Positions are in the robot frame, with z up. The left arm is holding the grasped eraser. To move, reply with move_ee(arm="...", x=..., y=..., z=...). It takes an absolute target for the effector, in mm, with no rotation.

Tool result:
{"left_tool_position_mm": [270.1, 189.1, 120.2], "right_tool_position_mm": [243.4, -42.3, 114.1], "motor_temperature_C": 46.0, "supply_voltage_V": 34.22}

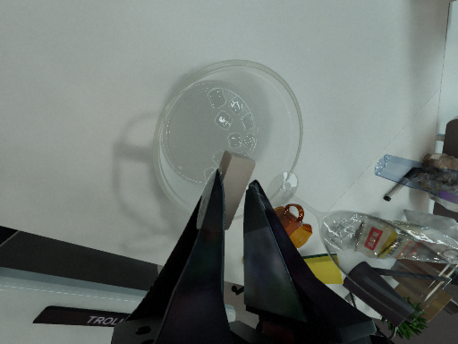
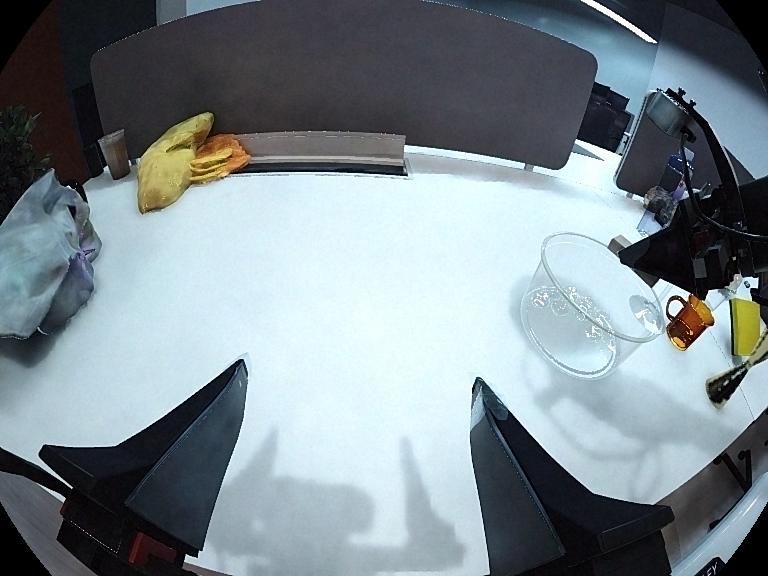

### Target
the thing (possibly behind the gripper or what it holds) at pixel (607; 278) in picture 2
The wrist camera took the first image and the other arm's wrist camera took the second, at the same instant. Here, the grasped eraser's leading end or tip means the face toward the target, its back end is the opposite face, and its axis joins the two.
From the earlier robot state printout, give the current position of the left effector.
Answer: [270.1, 189.1, 120.2]

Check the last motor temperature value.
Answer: 46.0 C
